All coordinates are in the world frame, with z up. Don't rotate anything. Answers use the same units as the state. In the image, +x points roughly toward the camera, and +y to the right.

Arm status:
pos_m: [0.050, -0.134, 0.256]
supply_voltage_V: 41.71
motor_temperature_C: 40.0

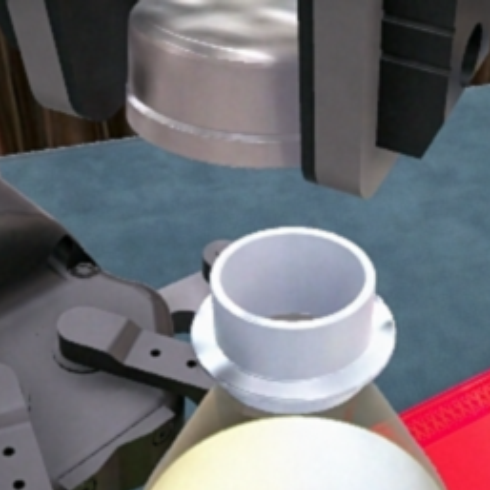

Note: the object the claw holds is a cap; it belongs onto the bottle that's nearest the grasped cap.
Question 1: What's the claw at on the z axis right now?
0.256
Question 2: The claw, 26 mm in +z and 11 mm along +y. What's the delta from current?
[0.000, 0.011, 0.026]
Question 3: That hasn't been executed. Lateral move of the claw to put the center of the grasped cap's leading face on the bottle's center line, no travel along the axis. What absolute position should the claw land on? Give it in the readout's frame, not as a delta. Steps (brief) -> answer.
Now at [0.050, -0.134, 0.256]
Move by [-0.012, 0.004, 0.000]
x: 0.050 - 0.012 = 0.038
y: -0.134 + 0.004 = -0.130
z: 0.256 + 0.000 = 0.256
So: [0.038, -0.130, 0.256]
